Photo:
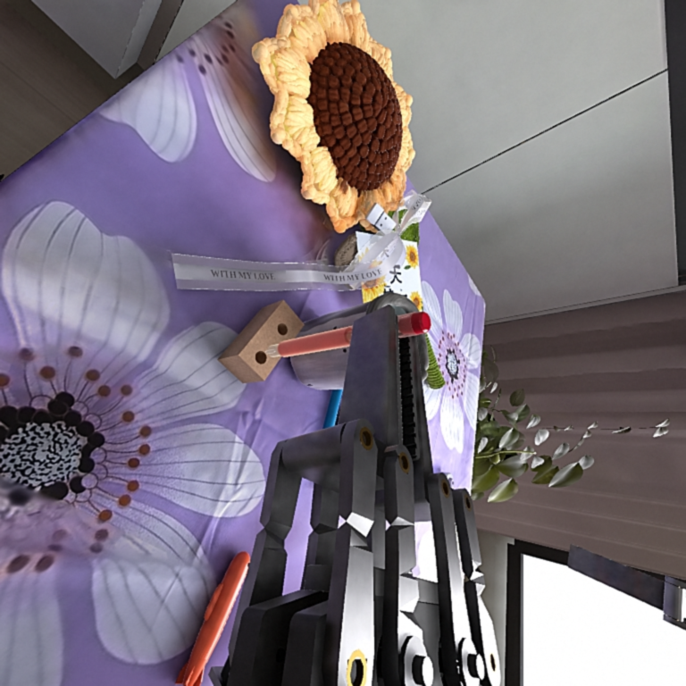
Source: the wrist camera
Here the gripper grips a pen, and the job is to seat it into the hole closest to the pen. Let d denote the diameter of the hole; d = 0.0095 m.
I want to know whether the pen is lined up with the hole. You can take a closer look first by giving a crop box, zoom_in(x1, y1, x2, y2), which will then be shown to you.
zoom_in(190, 290, 290, 390)
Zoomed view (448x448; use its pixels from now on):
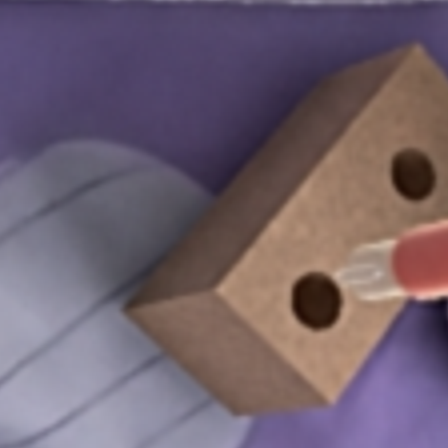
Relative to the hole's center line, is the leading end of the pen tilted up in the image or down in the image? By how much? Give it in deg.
up, 1°
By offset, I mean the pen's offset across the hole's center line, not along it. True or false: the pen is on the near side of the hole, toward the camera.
True
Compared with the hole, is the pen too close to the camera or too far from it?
Too close
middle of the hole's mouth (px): (316, 301)
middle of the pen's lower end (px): (338, 278)
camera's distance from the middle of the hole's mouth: 23.8 cm
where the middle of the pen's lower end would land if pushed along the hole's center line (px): (304, 285)
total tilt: 1°
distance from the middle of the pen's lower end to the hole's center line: 3.3 mm
